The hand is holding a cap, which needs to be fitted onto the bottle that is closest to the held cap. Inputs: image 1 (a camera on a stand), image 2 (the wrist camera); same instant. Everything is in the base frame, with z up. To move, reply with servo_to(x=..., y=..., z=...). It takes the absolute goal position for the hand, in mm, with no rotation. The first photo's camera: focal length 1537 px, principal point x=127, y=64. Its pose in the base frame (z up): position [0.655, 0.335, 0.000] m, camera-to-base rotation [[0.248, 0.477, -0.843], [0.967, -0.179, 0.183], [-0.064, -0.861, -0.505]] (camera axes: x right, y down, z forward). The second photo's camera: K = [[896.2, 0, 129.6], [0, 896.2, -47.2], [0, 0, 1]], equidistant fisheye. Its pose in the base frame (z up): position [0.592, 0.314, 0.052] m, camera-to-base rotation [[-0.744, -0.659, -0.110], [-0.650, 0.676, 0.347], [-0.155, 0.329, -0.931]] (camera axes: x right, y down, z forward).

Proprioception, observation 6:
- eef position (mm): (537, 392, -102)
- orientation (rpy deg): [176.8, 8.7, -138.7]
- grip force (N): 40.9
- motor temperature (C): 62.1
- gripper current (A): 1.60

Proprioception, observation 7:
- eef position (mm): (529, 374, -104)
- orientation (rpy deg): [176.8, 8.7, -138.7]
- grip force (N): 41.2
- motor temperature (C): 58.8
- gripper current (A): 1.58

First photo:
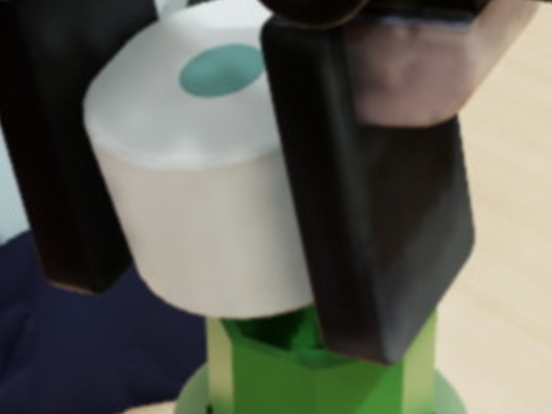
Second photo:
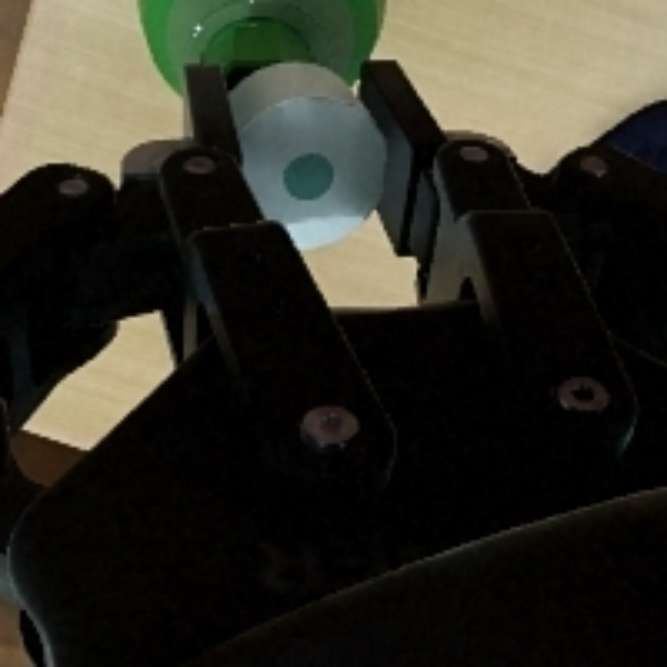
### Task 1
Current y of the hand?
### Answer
374
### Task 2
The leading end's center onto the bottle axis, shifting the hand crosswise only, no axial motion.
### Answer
servo_to(x=535, y=378, z=-104)
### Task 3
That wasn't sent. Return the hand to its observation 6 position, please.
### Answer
servo_to(x=537, y=392, z=-102)
